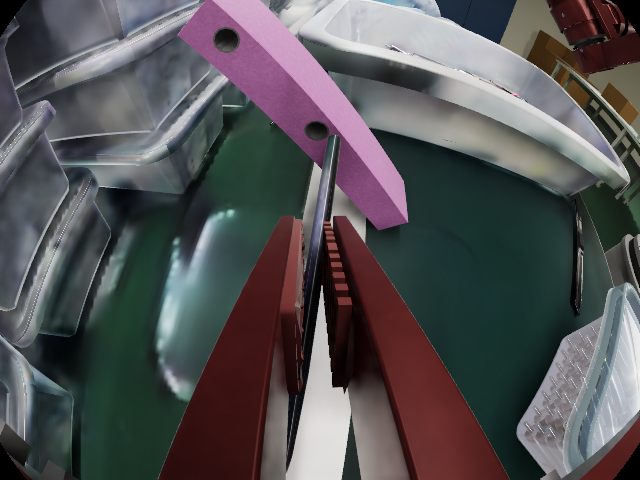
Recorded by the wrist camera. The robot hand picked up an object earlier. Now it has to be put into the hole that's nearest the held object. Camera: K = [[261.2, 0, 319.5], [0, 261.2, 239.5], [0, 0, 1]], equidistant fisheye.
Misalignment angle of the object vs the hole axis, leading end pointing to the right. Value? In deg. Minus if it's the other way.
0
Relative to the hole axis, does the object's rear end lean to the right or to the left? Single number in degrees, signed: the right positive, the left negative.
0
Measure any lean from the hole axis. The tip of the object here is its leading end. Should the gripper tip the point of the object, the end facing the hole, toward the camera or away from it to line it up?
Away from it
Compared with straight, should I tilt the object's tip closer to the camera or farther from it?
Farther from the camera.
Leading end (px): [334, 137]
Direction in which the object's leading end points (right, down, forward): [0.14, -0.92, 0.35]
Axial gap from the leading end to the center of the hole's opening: 3.2 mm
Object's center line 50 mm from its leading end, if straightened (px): [321, 243]
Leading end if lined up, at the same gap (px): [315, 135]
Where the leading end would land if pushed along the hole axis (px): [335, 133]
